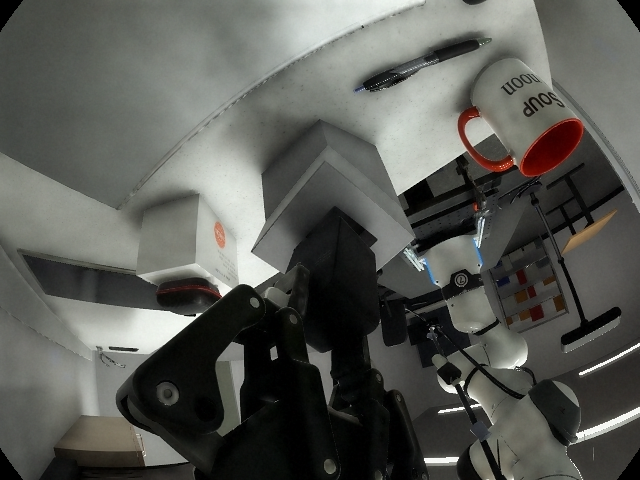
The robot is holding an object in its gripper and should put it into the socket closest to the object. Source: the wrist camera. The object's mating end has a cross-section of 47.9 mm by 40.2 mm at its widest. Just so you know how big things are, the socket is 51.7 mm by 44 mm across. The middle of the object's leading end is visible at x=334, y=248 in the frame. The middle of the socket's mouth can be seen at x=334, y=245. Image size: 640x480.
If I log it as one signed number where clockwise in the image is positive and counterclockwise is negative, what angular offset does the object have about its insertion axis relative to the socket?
9°
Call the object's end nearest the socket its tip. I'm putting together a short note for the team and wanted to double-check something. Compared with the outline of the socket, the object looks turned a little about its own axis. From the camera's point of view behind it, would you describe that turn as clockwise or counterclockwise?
Clockwise
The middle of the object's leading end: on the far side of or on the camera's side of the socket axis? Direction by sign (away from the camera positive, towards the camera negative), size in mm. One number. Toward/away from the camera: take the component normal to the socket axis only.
0
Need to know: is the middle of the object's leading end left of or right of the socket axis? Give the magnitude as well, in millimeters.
0 mm
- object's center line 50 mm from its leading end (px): x=328, y=294
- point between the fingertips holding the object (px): x=322, y=301
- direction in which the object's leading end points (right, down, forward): [0.12, -0.52, 0.84]
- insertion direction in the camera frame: [0.06, -0.52, 0.85]
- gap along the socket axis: 5 mm
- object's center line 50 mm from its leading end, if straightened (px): x=332, y=294
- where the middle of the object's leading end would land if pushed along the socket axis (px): x=334, y=245
